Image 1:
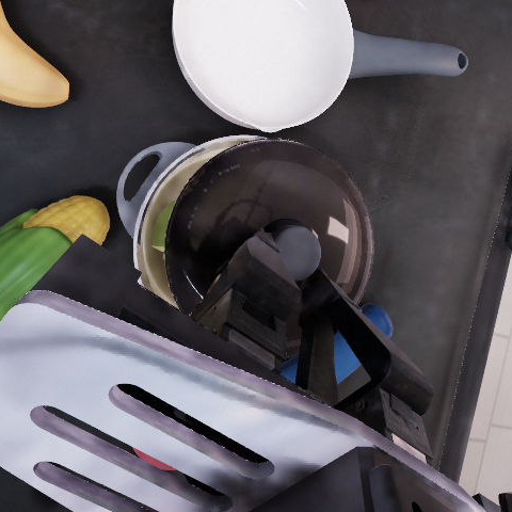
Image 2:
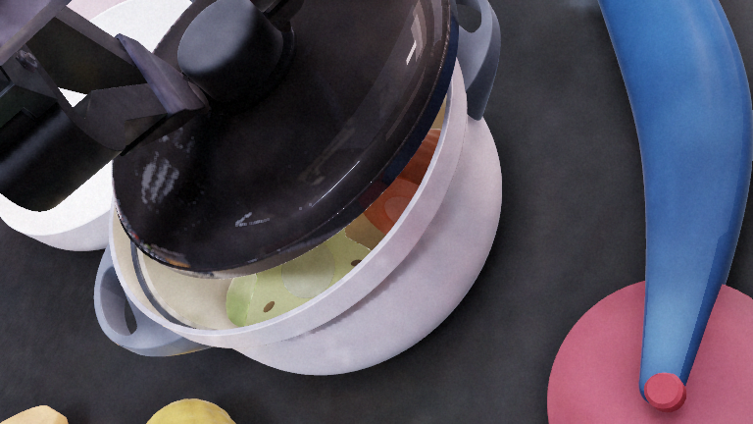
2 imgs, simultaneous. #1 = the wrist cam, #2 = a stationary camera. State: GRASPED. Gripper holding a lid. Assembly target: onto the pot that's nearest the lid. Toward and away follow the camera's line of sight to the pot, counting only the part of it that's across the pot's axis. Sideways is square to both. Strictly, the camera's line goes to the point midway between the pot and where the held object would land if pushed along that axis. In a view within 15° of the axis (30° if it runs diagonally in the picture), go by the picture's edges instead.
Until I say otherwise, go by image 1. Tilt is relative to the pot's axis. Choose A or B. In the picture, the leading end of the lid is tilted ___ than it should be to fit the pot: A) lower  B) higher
A

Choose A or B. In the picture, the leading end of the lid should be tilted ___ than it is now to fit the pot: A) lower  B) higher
B

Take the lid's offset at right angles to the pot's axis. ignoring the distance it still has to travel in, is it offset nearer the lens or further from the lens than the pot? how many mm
further from the lens, 12.3 mm
